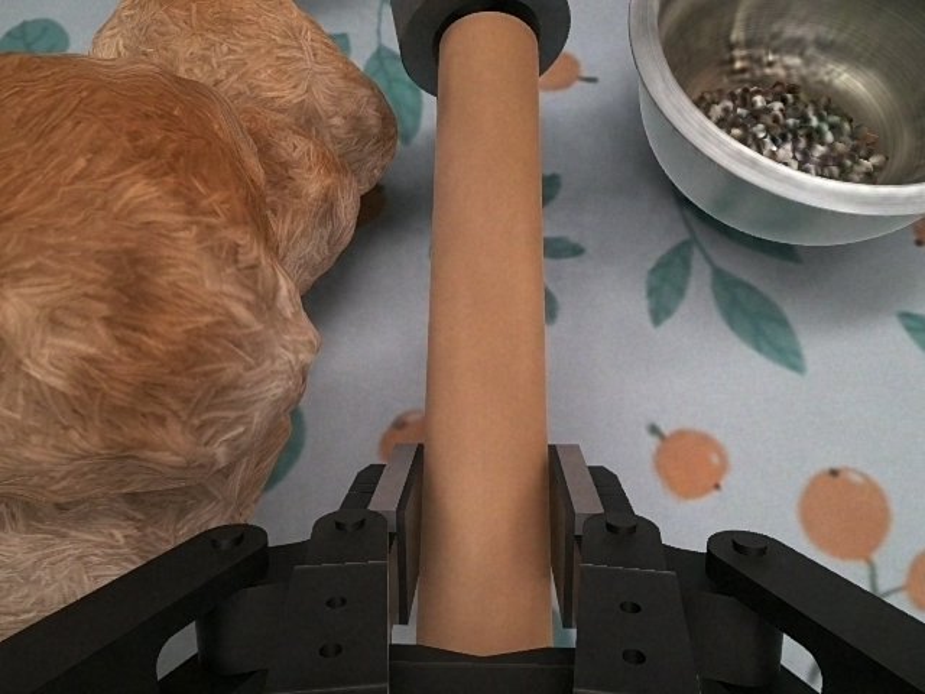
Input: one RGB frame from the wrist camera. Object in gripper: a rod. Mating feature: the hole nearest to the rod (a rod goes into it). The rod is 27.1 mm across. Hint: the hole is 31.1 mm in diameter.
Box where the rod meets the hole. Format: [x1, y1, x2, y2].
[300, 0, 760, 460]
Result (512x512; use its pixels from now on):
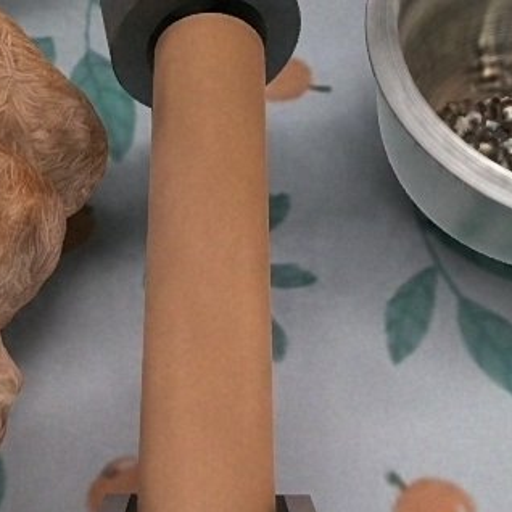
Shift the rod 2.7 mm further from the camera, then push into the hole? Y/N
No. Tilt the rod's tail end 11° to the right, pivoting on its leading end. Then make that move, and push it straight in.
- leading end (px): (209, 53)
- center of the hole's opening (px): (206, 47)
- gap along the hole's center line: 4.6 mm
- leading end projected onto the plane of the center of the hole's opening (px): (205, 39)
